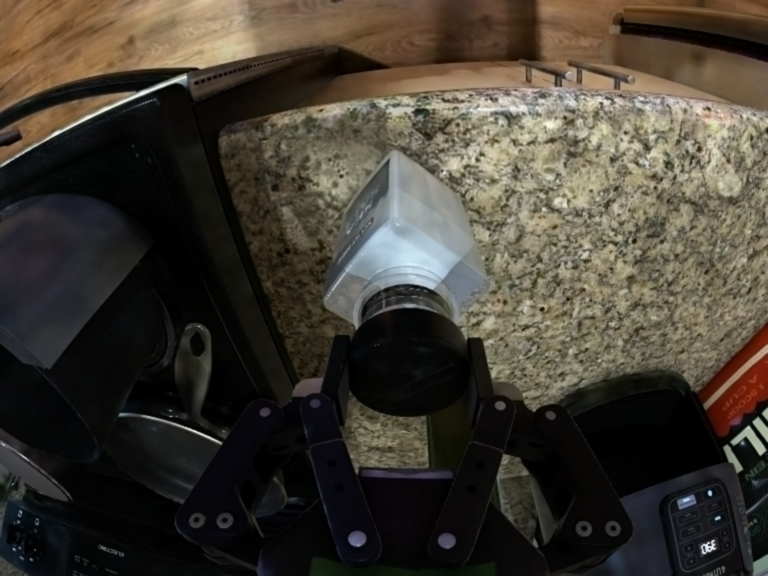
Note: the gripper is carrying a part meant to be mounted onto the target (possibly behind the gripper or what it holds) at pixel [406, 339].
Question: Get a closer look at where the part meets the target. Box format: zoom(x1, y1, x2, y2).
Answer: zoom(320, 230, 540, 450)
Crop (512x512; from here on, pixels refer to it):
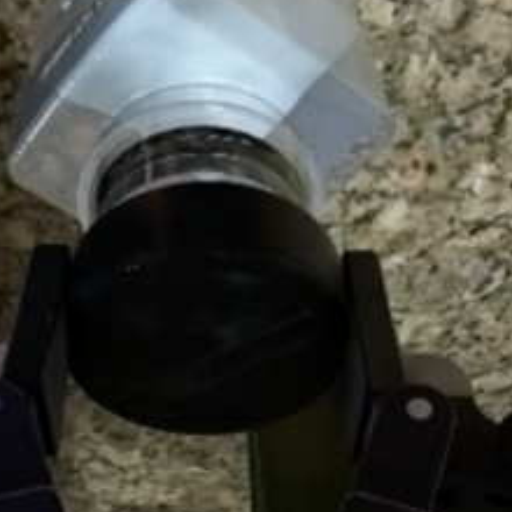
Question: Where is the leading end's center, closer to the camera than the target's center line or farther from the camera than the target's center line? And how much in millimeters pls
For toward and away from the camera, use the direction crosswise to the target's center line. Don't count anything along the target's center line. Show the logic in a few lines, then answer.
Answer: Leading end at [205, 282], target at [201, 255]
Gap along the axis ≈ 11.2 mm
Pushed straight on, it lands at [204, 244]
Its miss has a component of 10.8 px closer to the camera
Scale that way ≈ 3.41 px/mm
Offset = 10.8 / 3.41 = 3.2 mm
Answer: closer, 3.2 mm
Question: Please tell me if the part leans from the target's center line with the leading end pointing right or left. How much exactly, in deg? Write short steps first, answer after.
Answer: Leading end at [205, 282]
10 mm back along its center line: [206, 319]
If it were straight, that would be at [207, 319]
The difference has a component of 0.8 px left
At about 5.17 px/mm, that's 0.8 / 5.17 = 0.2 mm
Its back end leans asin(0.2 / 10) = 1° that way, so its leading end points right
Answer: right, 1°
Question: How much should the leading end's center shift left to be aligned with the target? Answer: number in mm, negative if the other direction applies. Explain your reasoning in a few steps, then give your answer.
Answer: Leading end at [205, 282], target at [201, 255]
Gap along the axis ≈ 11.2 mm
Pushed straight on, it lands at [204, 244]
Its miss has a component of 3.3 px right
Scale that way ≈ 4.73 px/mm
Offset = 3.3 / 4.73 = 0.7 mm
Answer: 0.7
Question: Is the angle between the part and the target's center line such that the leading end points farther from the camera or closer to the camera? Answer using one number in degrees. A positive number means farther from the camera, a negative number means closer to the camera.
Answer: -1
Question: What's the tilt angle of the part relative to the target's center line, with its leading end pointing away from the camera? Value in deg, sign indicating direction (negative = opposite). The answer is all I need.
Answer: -1
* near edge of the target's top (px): [198, 165]
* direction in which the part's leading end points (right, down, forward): [0.04, -0.60, 0.80]
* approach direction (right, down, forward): [0.02, -0.59, 0.80]
